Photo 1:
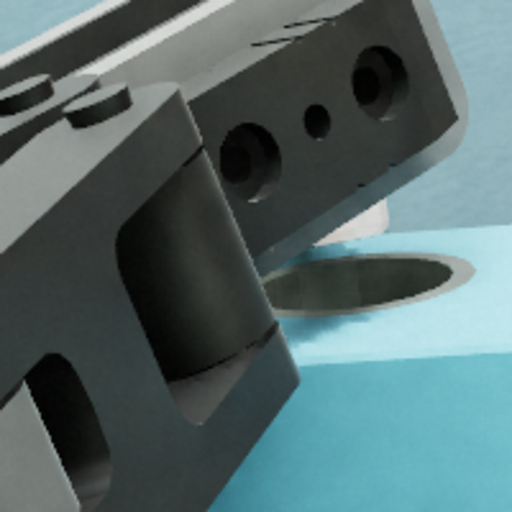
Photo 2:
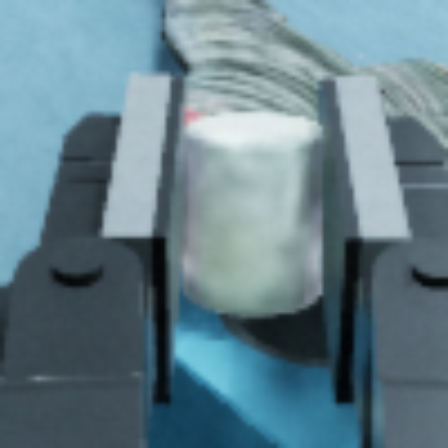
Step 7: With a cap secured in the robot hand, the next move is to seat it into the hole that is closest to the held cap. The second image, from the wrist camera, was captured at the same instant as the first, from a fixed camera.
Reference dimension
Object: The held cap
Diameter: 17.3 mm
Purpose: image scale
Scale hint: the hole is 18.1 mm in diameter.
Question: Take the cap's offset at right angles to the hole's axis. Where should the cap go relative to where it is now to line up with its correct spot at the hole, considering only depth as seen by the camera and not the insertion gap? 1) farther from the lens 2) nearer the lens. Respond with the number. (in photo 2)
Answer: 1
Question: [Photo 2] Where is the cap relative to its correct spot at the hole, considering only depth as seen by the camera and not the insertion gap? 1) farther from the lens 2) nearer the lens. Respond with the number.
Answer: 2
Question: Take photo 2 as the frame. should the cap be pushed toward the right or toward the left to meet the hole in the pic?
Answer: toward the right
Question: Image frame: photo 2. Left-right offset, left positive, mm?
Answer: 7.5 mm
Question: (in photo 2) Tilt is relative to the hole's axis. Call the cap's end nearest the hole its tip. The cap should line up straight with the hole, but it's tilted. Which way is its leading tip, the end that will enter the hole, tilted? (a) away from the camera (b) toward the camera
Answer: b
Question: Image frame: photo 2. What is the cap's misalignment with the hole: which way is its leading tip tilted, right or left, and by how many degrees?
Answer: Right, 9 degrees
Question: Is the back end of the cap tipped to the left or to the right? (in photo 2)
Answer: left
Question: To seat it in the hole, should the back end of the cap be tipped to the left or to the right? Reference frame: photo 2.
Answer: right
